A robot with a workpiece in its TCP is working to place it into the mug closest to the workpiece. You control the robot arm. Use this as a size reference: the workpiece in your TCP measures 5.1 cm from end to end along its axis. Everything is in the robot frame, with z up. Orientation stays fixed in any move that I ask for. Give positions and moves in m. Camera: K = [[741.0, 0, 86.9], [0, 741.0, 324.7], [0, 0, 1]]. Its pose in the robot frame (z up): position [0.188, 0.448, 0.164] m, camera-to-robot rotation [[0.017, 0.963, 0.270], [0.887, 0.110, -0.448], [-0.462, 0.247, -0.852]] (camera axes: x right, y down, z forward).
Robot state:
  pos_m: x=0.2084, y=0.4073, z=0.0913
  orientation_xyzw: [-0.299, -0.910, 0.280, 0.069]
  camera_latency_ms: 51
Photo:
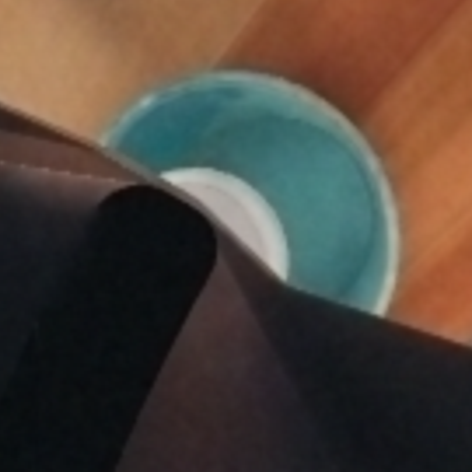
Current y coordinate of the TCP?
0.4073
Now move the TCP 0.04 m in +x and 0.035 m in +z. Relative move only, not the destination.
x=0.0400, y=0.0000, z=0.0350
